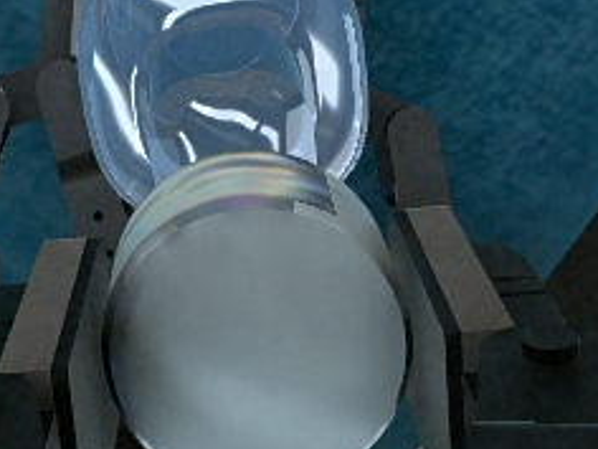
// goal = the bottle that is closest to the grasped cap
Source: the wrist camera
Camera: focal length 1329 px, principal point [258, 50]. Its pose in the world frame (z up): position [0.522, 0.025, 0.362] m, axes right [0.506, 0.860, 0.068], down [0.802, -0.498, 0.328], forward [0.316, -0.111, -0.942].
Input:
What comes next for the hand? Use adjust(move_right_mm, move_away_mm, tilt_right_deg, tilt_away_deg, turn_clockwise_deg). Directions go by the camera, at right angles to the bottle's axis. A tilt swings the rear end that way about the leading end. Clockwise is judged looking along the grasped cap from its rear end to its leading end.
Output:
adjust(-0.3, 1.7, 1, 7, 0)

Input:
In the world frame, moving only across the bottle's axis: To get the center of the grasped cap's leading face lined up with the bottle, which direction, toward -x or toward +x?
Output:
+x

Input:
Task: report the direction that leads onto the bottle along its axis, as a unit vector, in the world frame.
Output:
[0.00, 0.00, -1.00]

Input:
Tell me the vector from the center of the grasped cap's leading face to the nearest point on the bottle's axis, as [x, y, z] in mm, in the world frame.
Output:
[1.5, -1.0, 0.0]

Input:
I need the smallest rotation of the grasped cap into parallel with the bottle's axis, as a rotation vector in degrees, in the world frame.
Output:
[2, 6, 0]

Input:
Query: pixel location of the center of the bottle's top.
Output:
[233, 152]

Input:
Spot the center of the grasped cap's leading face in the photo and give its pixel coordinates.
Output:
[252, 286]

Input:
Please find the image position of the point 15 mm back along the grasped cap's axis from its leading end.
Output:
[258, 340]

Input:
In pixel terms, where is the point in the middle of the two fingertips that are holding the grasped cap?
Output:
[255, 320]

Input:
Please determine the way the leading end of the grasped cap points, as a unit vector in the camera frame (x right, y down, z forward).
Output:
[-0.04, -0.22, 0.97]

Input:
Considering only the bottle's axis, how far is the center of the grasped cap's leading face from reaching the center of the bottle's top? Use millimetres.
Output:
44.4 mm

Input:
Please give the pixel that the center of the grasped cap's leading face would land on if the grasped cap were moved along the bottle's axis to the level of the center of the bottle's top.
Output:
[233, 141]
